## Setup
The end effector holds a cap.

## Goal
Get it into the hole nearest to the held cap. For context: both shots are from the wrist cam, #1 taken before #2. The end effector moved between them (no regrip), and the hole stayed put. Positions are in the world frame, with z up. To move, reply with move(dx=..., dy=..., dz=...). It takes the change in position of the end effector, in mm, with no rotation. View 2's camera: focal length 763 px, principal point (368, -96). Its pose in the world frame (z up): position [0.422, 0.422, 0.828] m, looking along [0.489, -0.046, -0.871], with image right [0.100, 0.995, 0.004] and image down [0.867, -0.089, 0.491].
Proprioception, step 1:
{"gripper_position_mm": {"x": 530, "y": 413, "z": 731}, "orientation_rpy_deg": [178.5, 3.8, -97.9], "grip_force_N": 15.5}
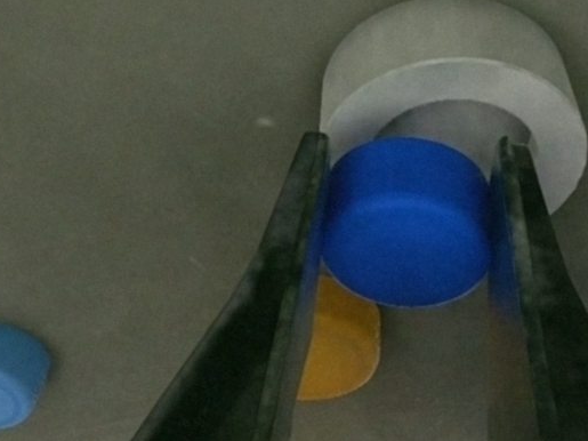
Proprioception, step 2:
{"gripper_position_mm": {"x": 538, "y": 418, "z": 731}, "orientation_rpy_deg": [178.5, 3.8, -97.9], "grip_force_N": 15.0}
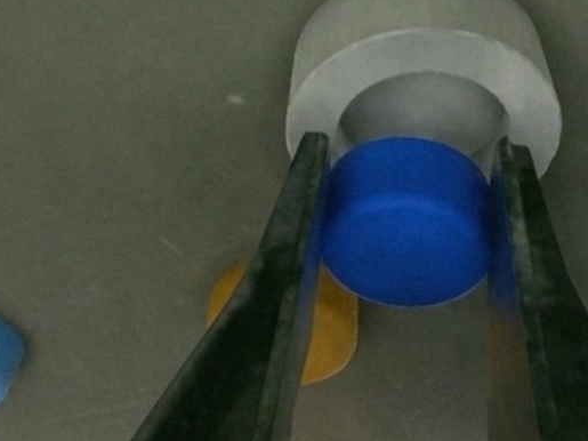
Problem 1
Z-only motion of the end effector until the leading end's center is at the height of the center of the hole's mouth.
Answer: move(dx=0, dy=0, dz=-10)

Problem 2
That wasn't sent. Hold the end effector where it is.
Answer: move(dx=0, dy=0, dz=0)
